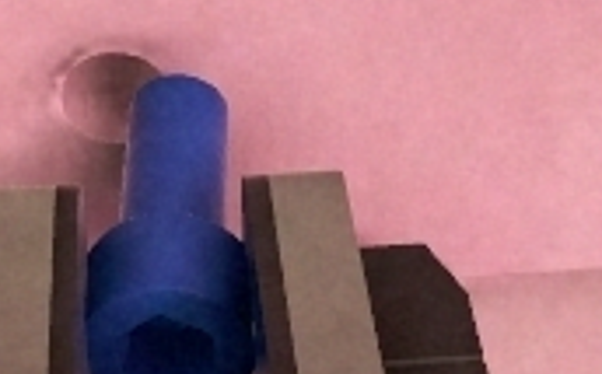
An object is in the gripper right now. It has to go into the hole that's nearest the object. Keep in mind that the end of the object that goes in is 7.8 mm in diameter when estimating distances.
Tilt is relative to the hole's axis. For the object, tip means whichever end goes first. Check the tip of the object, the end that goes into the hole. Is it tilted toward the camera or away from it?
Toward the camera
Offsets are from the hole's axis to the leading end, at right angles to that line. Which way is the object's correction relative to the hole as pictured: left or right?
Left
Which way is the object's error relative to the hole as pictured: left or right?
Right
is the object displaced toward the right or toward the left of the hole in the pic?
toward the right
